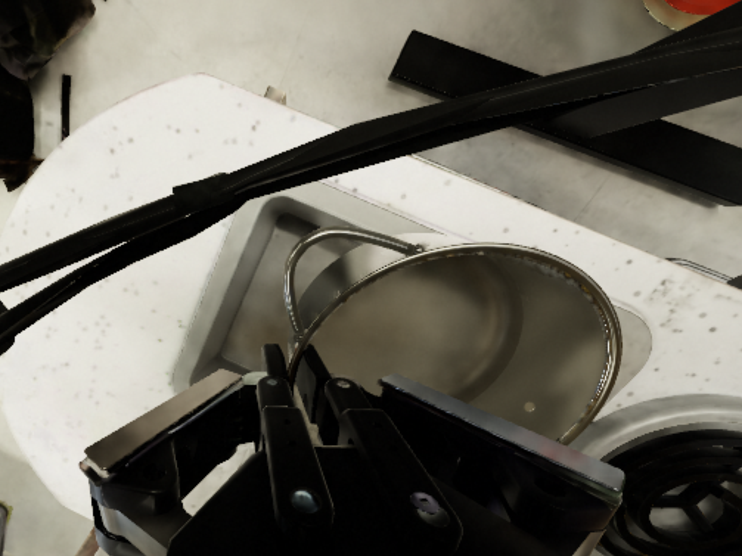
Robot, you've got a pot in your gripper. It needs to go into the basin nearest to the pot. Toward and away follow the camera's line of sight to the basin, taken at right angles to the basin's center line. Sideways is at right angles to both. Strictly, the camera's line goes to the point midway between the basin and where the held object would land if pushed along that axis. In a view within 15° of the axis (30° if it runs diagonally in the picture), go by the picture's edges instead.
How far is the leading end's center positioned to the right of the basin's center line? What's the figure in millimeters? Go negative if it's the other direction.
20.9

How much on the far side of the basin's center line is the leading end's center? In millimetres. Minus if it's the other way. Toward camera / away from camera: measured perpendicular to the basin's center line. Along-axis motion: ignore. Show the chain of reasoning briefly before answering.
Leading end at (389,332), basin at (372,372)
Gap along the axis ≈ 21.8 mm
Pushed straight in, it lands at (380,321)
Its miss has a component of 41.5 px to the near side
Scale that way ≈ 1.43 px/mm
Offset = 41.5 / 1.43 = 29.0 mm
=> -29.0

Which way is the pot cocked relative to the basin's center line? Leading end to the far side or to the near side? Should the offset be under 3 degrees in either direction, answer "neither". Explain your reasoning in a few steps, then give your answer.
Leading end at (389,332)
50 mm back along its center line: (424,381)
If it were straight, that would be at (417,366)
The difference has a component of 18.3 px to the far side
At about 2.05 px/mm, that's 18.3 / 2.05 = 8.9 mm
Its back end leans asin(8.9 / 50) = 10° that way, so its leading end points to the near side
=> Near side

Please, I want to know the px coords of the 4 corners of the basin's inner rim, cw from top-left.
(269,189), (632,343), (457,524), (184,393)

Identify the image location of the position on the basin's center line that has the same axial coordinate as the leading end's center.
(379,386)
